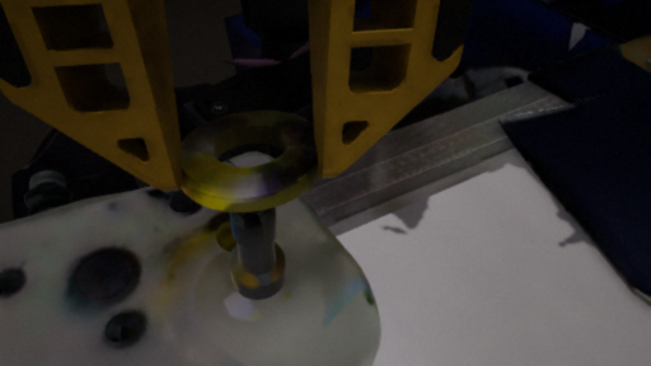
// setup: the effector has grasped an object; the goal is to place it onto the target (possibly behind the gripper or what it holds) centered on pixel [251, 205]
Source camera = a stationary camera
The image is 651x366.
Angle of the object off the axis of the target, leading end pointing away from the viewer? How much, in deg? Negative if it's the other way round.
-11
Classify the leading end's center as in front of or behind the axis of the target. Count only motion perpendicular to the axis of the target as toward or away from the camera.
behind
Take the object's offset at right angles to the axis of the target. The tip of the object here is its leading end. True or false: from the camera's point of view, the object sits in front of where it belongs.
False
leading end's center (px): (254, 164)
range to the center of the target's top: 14.8 cm
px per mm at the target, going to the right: 4.1
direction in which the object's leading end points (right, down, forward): [0.00, 0.80, 0.60]
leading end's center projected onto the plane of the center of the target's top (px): (256, 188)
